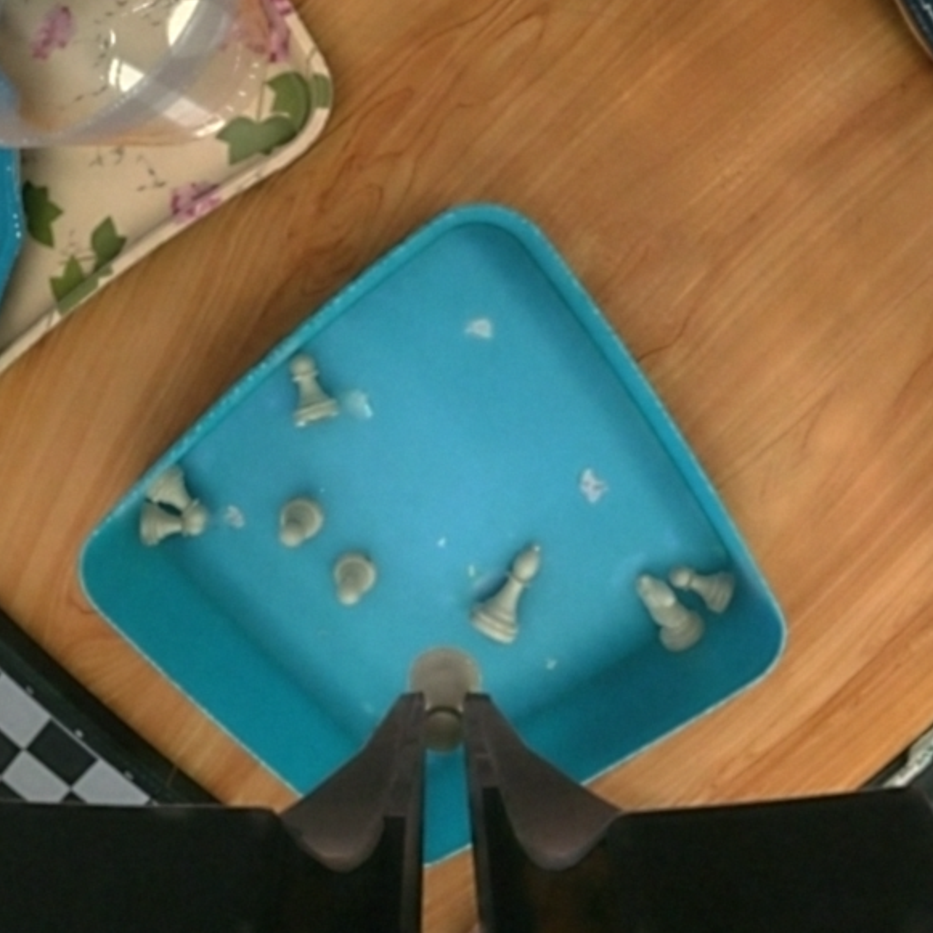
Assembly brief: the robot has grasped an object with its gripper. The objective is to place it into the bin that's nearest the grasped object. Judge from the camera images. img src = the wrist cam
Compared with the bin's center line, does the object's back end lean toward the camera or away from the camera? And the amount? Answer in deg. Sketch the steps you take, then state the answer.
Leading end at (445, 675)
20 mm back along its center line: (442, 733)
If it were straight, that would be at (443, 728)
The difference has a component of 4.7 px away from the camera
At about 3.9 px/mm, that's 4.7 / 3.9 = 1.2 mm
Its back end leans asin(1.2 / 20) = 3° that way, so its leading end points toward the camera
Answer: Away, 3°
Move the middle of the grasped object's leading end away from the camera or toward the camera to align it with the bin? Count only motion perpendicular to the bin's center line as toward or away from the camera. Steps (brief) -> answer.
Leading end at (445, 675), bin at (435, 608)
Gap along the axis ≈ 59.8 mm
Pushed straight in, it lands at (448, 567)
Its miss has a component of 41.8 px toward the camera
Scale that way ≈ 2.95 px/mm
Offset = 41.8 / 2.95 = 14.2 mm
Answer: Away
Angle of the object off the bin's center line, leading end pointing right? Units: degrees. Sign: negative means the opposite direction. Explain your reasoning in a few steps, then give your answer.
Leading end at (445, 675)
20 mm back along its center line: (442, 733)
If it were straight, that would be at (443, 728)
The difference has a component of 0.3 px left
At about 4.91 px/mm, that's 0.3 / 4.91 = 0.1 mm
Its back end leans asin(0.1 / 20) = 0° that way
Answer: 0
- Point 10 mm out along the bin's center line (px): (434, 624)
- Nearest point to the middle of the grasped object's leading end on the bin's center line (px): (428, 724)
